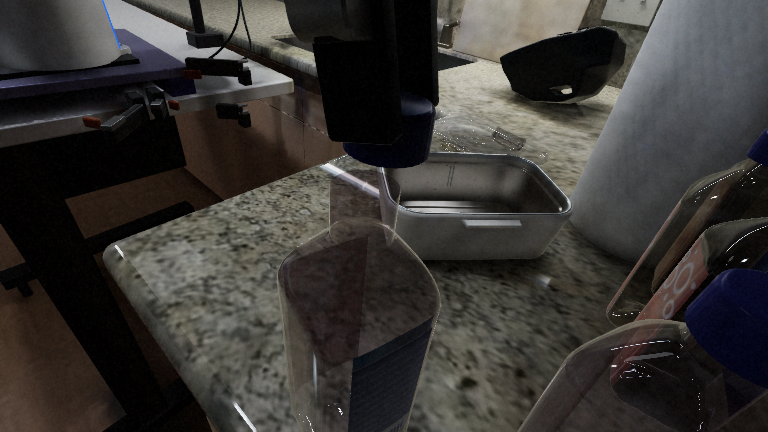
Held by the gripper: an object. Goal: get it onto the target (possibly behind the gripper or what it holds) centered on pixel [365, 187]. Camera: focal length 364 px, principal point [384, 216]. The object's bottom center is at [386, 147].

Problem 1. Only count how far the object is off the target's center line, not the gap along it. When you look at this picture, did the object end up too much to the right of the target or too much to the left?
right

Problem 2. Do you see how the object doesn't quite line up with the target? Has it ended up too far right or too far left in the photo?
It's ended up too far right.

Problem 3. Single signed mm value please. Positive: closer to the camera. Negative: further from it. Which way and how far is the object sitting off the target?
-8

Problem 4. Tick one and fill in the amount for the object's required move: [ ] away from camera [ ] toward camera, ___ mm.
Toward camera, 8 mm

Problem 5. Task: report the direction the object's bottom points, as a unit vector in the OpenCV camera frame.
[-0.11, 0.80, 0.58]

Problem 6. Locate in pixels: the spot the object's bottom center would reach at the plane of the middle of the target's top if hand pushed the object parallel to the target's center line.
[382, 178]

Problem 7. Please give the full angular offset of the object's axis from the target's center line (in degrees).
1 deg
